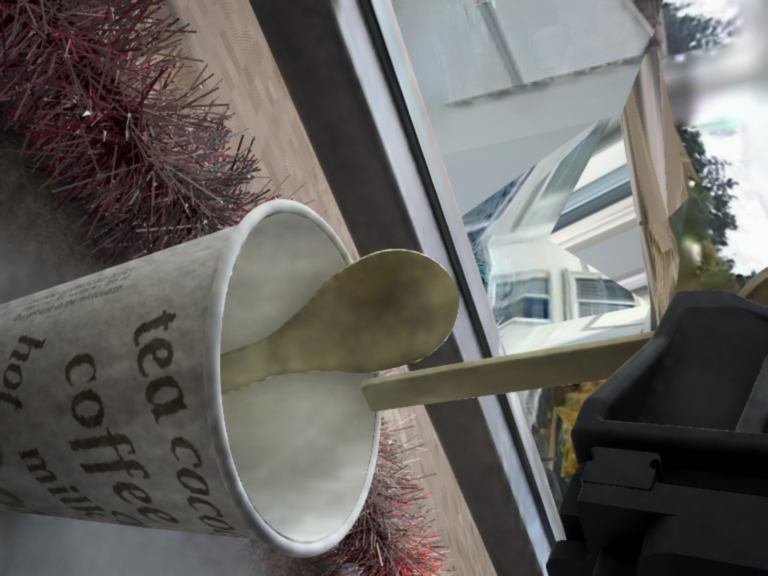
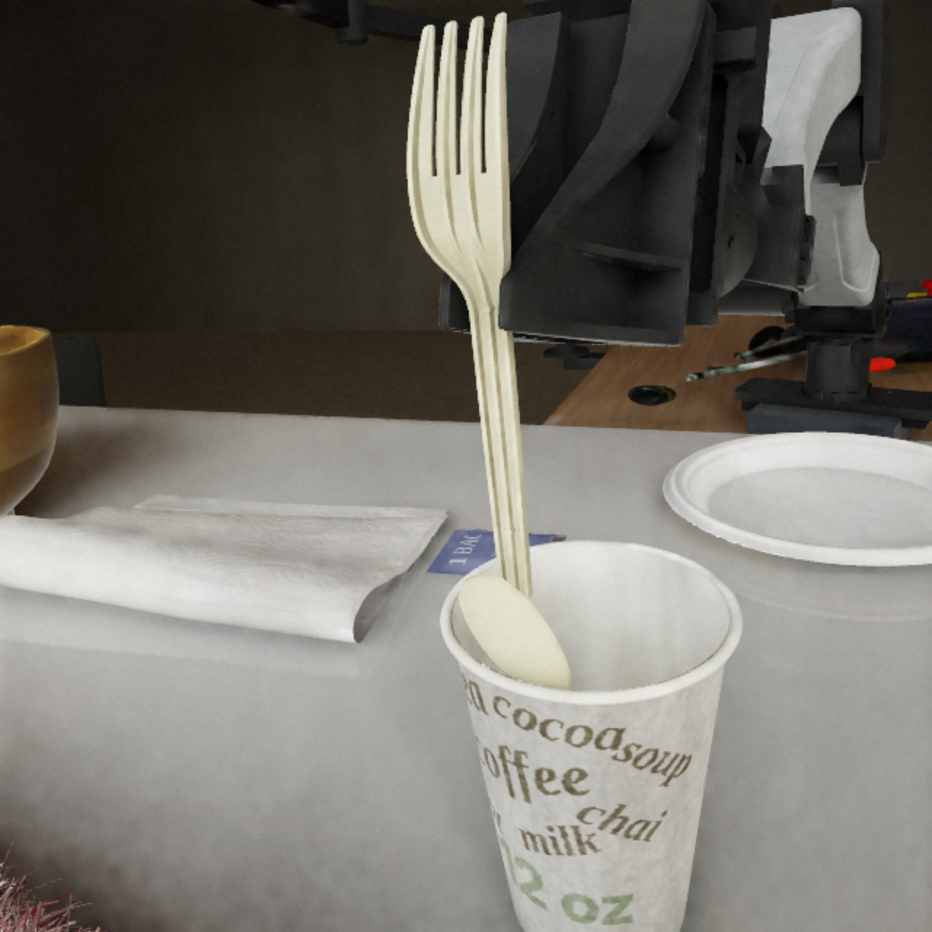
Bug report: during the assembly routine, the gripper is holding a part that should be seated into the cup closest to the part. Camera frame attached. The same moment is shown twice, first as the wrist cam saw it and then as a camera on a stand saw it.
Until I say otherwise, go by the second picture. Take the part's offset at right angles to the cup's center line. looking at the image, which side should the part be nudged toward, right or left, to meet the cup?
right

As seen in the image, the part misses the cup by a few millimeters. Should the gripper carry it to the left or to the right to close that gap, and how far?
To the right, 21.3 mm

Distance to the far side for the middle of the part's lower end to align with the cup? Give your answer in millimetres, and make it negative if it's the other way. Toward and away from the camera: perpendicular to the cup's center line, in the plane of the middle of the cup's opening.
+2.8

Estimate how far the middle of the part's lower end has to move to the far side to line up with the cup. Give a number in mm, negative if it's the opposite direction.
+2.8

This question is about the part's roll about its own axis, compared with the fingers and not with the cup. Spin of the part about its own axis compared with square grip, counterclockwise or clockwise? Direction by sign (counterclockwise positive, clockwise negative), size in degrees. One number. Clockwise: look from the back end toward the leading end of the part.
+1

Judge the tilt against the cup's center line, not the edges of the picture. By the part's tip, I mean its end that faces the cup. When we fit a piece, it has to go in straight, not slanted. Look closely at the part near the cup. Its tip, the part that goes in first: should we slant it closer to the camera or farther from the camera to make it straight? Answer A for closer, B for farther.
A

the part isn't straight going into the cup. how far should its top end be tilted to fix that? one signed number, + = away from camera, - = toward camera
+4°

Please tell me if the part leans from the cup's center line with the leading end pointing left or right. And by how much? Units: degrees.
Right, 1 degree
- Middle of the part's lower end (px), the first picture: (366, 396)
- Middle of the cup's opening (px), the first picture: (313, 370)
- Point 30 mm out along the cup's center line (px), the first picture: (424, 356)
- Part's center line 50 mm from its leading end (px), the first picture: (548, 366)
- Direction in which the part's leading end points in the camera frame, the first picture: [-0.93, 0.20, 0.30]
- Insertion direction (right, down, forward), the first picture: [-0.92, 0.15, 0.36]
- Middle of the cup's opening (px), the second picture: (589, 604)
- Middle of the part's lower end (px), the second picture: (516, 595)
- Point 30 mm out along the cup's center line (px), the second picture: (586, 512)
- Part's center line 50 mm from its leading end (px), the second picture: (501, 440)
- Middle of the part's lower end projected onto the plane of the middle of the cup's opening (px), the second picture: (517, 611)
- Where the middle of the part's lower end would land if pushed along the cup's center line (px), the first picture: (348, 397)
